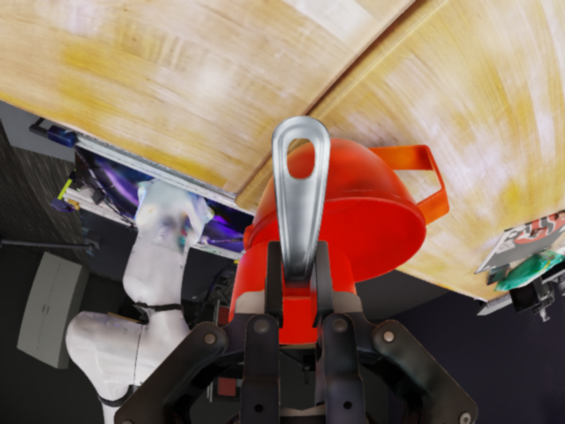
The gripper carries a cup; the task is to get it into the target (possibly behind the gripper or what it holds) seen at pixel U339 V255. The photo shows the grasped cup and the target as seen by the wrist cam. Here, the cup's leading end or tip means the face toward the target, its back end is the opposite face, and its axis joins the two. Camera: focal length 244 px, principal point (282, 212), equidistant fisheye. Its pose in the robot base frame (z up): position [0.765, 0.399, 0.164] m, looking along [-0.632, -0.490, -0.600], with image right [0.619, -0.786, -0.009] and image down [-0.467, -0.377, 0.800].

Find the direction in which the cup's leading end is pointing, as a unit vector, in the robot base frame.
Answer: [-0.14, -0.12, -0.98]
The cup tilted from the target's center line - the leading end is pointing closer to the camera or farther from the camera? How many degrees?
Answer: farther, 10.3°
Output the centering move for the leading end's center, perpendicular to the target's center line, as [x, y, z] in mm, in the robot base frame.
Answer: [28.8, -20.9, 0.0]
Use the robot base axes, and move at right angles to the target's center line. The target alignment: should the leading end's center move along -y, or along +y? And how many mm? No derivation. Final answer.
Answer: -y, 21 mm
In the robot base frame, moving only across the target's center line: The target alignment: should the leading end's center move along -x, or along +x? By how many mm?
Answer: +x, 29 mm
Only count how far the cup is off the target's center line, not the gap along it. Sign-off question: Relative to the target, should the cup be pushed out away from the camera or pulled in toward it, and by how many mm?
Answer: In toward the camera, 5 mm
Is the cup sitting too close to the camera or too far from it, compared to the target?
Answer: Too far
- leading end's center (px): (294, 272)
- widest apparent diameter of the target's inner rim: 174 px
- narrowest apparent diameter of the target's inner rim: 82 px
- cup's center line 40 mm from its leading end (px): (294, 320)
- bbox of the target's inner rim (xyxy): [251, 200, 423, 285]
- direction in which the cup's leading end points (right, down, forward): [0.02, -0.68, 0.73]
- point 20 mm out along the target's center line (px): (341, 280)
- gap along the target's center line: 9 mm
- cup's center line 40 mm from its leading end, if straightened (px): (294, 323)
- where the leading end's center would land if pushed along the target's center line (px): (293, 261)
